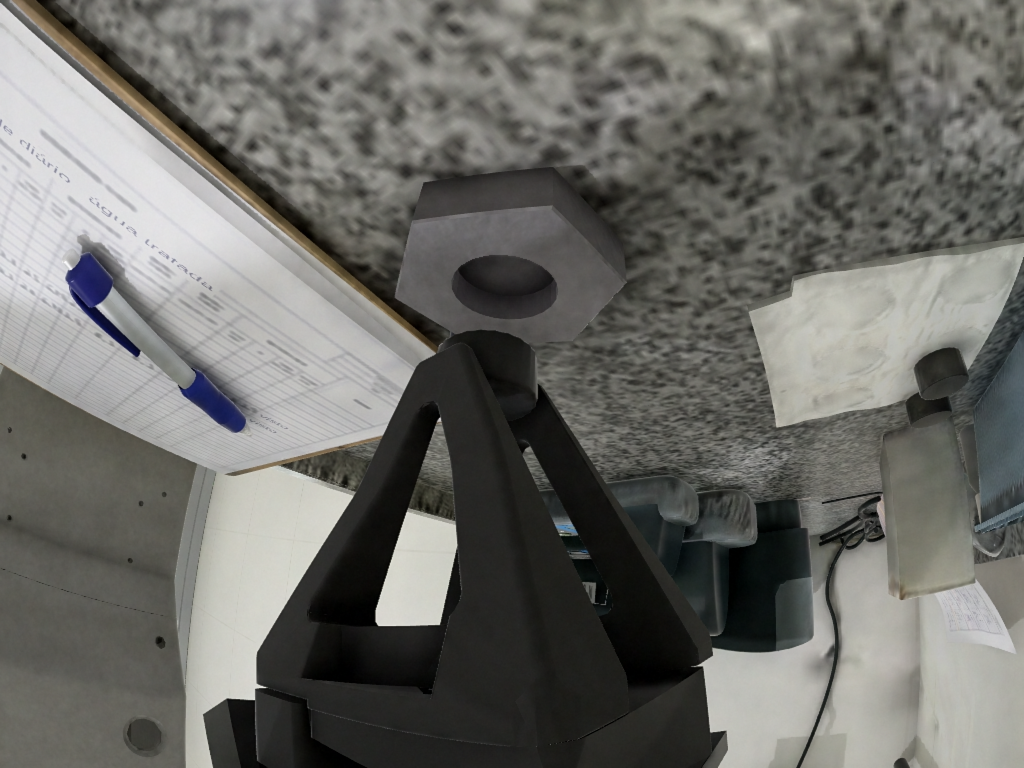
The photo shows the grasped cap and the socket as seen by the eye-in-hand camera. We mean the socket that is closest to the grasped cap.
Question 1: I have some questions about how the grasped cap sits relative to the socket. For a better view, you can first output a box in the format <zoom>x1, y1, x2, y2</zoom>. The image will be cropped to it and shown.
<zoom>390, 200, 610, 420</zoom>
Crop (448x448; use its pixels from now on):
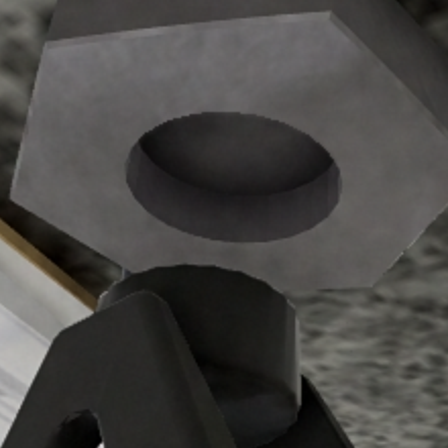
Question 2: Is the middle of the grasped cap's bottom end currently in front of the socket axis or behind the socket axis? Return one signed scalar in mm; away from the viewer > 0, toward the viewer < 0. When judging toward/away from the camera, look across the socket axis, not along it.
+8.0
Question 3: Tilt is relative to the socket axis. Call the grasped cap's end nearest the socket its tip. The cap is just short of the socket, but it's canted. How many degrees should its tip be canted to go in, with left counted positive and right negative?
-3°
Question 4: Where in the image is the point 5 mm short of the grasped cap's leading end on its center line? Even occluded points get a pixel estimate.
(195, 353)
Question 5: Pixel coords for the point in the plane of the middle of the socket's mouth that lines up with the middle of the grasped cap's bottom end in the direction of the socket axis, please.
(207, 217)
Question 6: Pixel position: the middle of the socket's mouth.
(233, 183)
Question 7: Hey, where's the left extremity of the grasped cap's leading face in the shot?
(94, 312)
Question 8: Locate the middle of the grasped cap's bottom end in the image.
(196, 318)
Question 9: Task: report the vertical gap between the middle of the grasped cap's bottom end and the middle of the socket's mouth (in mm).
15.2 mm
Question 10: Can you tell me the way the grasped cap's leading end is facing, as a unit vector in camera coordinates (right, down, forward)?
[0.02, -0.87, 0.48]
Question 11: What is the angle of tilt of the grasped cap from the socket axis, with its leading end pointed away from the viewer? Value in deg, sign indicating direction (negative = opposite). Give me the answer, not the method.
+3
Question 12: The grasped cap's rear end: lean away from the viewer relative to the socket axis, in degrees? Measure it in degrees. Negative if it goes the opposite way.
-3
